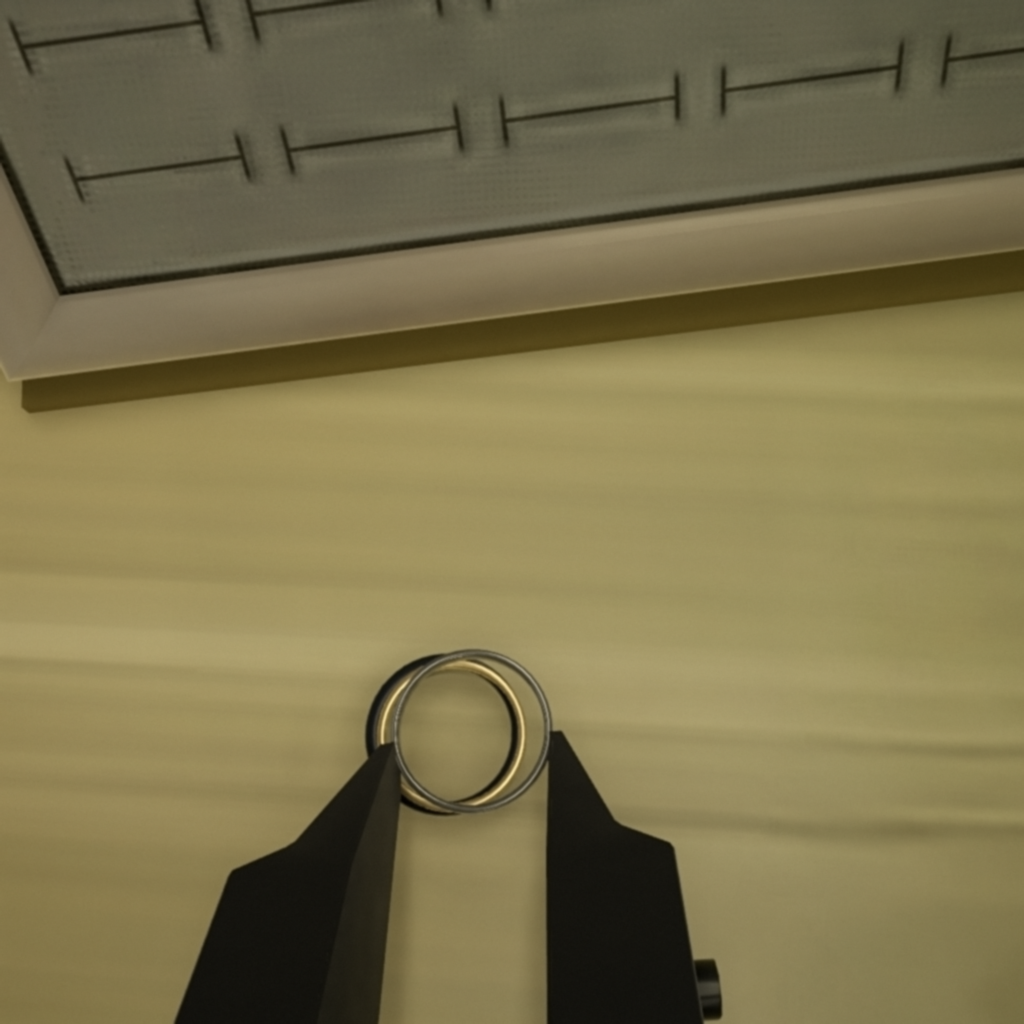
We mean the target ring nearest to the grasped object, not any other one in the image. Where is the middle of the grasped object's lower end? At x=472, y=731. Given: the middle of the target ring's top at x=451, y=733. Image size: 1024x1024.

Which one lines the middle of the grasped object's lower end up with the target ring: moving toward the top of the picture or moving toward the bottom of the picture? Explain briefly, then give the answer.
Leading end at x=472, y=731, target ring at x=451, y=733
Gap along the axis ≈ 12.9 mm
Pushed straight on, it lands at x=481, y=741
Its miss has a component of 7.4 px toward the bottom of the picture
Scale that way ≈ 7.18 px/mm
Offset = 7.4 / 7.18 = 1.0 mm
=> up
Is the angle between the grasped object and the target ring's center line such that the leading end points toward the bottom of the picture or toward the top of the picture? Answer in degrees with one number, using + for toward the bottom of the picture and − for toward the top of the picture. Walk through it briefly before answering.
Leading end at x=472, y=731
10 mm back along its center line: x=464, y=721
If it were straight, that would be at x=465, y=722
The difference has a component of 1.6 px toward the top of the picture
At about 8.27 px/mm, that's 1.6 / 8.27 = 0.2 mm
Its tail end leans asin(0.2 / 10) = 1° that way, so its leading end points toward the bottom of the picture
=> +1
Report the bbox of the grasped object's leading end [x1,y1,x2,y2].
[393, 652, 553, 814]
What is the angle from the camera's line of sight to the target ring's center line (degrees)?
9
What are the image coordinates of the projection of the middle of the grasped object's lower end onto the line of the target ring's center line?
x=440, y=723
